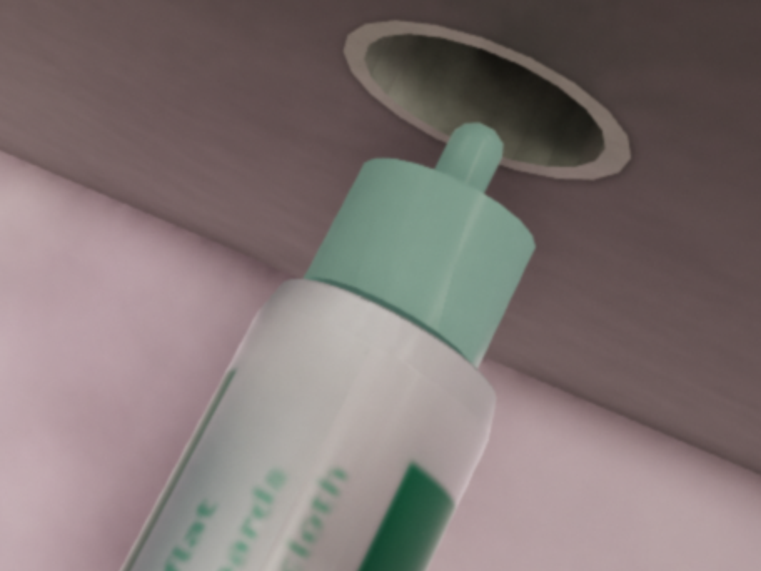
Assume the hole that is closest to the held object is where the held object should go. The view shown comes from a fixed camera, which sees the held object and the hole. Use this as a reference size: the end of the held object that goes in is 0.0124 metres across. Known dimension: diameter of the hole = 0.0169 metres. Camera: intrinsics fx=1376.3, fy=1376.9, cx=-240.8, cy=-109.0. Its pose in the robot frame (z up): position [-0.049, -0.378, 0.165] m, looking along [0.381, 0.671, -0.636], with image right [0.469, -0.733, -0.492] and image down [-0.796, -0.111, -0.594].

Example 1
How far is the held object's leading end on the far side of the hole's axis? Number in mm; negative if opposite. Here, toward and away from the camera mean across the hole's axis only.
2.8

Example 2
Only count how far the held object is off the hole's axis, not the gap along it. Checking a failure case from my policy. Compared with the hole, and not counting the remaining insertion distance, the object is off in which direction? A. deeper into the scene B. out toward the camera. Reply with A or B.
A

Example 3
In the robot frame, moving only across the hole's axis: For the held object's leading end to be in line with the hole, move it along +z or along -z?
+z

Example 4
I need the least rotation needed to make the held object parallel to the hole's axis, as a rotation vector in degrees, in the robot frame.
[0, 0, 1]

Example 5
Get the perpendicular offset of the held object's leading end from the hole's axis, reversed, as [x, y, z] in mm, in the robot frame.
[0.0, 0.2, 3.1]

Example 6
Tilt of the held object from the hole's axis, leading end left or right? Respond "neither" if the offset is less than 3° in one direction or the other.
neither
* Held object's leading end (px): (486, 127)
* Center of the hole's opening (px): (478, 101)
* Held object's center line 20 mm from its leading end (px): (371, 354)
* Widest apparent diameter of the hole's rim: 258 px
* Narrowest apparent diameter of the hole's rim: 94 px
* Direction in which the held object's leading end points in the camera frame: [0.57, -0.77, 0.29]

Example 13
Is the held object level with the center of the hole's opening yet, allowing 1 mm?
Yes
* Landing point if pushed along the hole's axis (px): (488, 122)
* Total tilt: 1.2°
